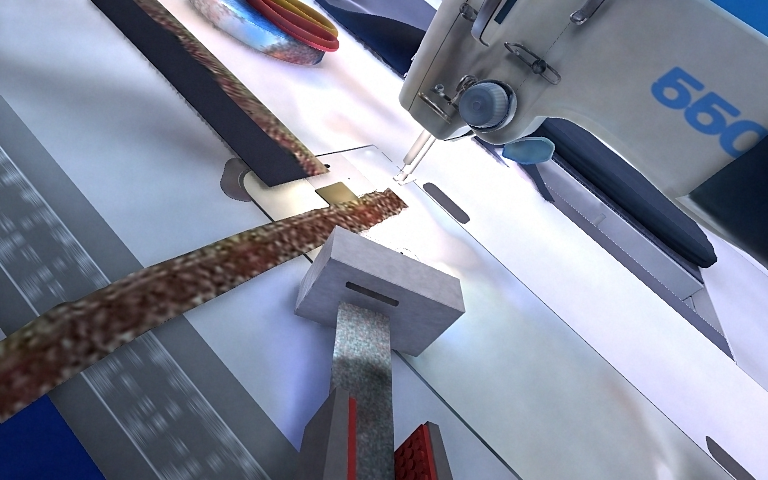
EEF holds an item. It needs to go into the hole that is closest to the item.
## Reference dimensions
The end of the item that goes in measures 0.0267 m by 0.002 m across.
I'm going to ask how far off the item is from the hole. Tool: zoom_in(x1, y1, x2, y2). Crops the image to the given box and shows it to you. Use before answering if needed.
zoom_in(270, 160, 590, 480)
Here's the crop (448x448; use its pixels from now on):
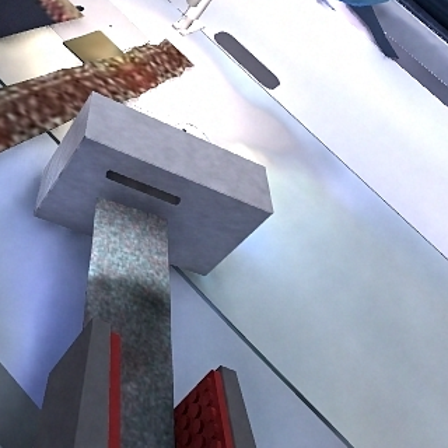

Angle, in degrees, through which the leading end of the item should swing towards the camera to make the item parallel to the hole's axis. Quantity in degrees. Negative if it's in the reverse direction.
+3

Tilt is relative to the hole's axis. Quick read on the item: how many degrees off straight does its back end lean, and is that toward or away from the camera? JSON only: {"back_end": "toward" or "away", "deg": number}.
{"back_end": "toward", "deg": 3}

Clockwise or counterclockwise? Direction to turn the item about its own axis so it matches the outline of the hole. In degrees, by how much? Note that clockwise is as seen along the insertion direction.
4° clockwise

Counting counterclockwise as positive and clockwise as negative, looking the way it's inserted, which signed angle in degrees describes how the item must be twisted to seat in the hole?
-4°

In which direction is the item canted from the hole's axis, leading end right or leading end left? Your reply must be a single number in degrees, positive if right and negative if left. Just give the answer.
-1

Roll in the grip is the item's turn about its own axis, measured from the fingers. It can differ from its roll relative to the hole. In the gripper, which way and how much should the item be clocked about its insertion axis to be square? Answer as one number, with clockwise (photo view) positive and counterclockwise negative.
6°

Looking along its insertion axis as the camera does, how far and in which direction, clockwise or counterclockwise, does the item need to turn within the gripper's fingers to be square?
It needs to turn 6° clockwise in the fingers.

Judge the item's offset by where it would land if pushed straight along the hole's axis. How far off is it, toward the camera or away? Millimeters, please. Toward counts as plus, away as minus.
-6 mm

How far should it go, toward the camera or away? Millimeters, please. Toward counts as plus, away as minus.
+6 mm
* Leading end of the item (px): (132, 208)
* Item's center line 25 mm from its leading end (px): (130, 268)
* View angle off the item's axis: 46°
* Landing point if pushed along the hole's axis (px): (133, 198)
